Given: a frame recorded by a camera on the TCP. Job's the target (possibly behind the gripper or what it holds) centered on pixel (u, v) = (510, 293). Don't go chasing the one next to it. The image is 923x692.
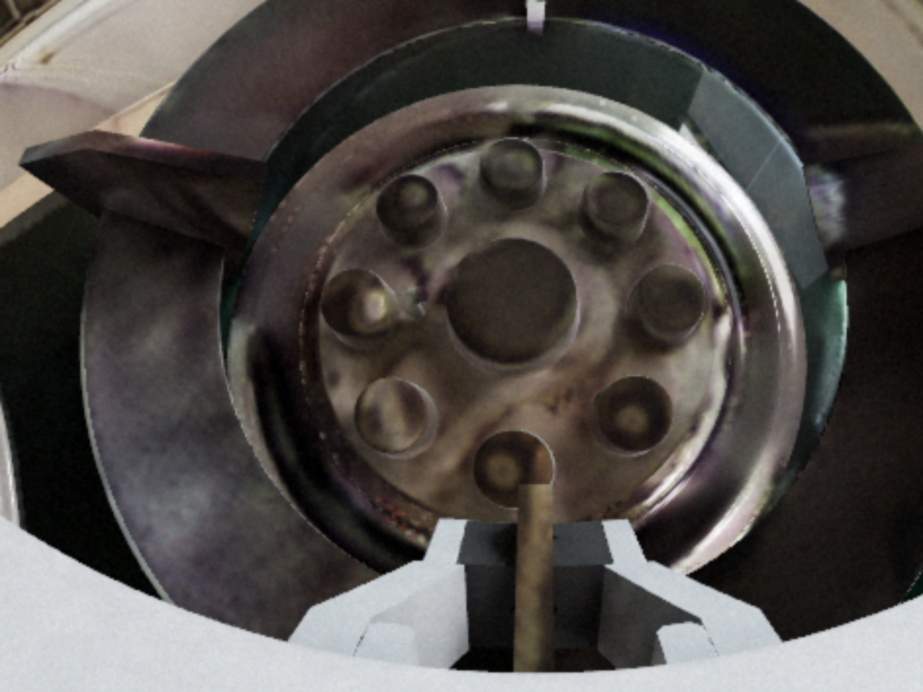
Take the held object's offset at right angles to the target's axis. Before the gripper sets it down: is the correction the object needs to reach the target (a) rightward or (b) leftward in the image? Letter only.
b

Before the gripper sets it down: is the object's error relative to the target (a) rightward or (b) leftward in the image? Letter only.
a

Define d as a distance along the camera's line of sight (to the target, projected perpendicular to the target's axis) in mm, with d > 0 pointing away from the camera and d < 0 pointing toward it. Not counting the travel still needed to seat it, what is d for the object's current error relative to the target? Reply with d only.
2.3
